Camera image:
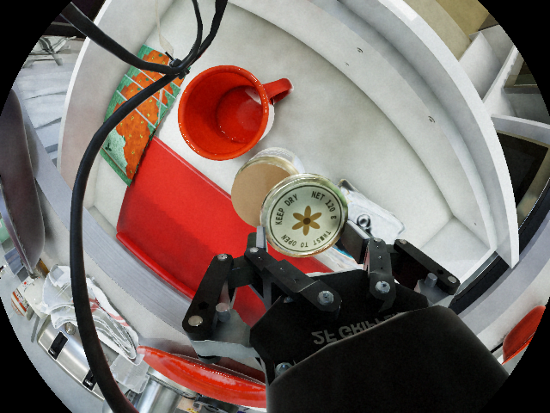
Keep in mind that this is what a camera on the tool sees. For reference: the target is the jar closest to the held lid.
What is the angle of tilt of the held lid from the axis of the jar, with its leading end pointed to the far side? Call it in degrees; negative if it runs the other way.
5
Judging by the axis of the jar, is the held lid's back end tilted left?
No
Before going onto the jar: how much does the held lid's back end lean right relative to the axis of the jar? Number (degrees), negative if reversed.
11
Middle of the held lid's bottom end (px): (304,216)
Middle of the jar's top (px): (265,198)
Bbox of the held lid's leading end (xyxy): [259, 172, 345, 253]
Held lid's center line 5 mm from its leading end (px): (306,219)
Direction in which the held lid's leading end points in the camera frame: [-0.07, -0.38, 0.92]
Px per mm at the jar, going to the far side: 1.0
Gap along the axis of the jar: 21.5 mm
